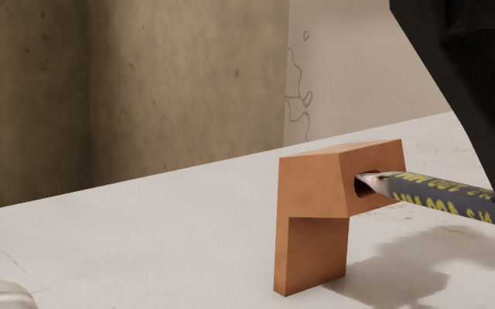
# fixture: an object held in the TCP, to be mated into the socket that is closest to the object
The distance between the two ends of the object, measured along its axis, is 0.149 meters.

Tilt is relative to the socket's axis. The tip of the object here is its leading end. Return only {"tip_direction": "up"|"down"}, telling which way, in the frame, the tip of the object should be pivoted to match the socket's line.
{"tip_direction": "down"}
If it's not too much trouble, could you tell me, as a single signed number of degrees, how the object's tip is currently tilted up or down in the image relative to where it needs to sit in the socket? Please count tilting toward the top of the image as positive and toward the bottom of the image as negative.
+11.8°
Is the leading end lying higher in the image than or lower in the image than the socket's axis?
higher
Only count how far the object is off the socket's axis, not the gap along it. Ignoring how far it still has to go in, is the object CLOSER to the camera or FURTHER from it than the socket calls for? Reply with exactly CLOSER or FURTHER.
CLOSER
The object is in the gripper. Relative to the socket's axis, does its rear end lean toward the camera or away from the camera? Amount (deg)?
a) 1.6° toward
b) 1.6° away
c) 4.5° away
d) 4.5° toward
b
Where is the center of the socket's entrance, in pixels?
(368, 183)
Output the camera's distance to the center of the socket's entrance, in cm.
30.1 cm
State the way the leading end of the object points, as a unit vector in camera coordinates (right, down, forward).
[-0.61, -0.15, 0.77]
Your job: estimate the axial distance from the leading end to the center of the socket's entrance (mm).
4.1 mm
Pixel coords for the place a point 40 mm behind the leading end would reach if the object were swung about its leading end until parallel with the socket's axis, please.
(450, 171)
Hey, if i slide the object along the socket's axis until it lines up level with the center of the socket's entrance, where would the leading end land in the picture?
(352, 176)
